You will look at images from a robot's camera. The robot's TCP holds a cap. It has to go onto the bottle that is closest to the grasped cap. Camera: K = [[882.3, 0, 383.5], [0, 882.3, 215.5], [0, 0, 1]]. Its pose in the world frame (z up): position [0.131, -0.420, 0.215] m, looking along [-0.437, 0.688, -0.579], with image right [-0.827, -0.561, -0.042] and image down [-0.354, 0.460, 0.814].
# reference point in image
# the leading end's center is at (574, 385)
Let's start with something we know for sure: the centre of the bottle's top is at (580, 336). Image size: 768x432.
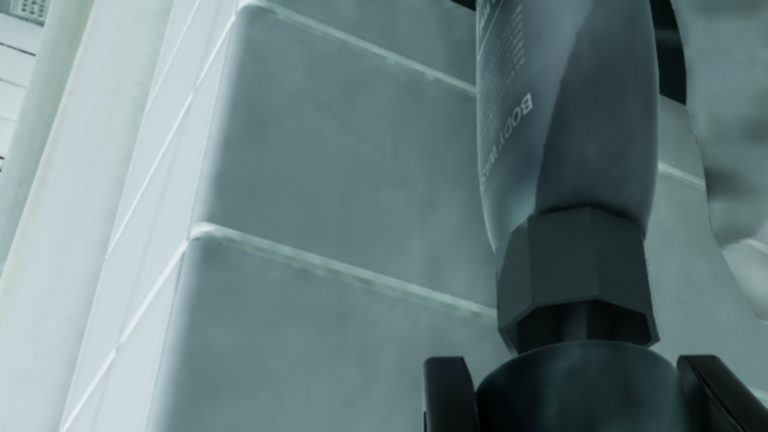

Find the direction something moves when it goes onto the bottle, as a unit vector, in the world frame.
[0.00, 0.00, -1.00]
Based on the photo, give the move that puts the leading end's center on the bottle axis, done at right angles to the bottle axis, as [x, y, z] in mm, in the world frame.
[-8.6, 5.6, 0.0]
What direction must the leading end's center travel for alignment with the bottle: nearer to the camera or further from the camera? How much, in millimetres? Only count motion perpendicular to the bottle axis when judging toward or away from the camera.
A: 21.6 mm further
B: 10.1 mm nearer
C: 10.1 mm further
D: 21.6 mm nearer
C
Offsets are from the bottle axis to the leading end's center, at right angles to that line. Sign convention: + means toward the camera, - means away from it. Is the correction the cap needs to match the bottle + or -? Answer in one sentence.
The correction is -.
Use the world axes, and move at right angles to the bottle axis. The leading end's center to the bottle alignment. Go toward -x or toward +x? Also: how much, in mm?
-x, 8.6 mm
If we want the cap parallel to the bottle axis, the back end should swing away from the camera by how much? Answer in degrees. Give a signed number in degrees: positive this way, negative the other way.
0
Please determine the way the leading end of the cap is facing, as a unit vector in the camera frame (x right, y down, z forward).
[-0.01, -0.81, 0.59]
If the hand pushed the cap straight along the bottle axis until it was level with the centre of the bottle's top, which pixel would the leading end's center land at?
(567, 311)
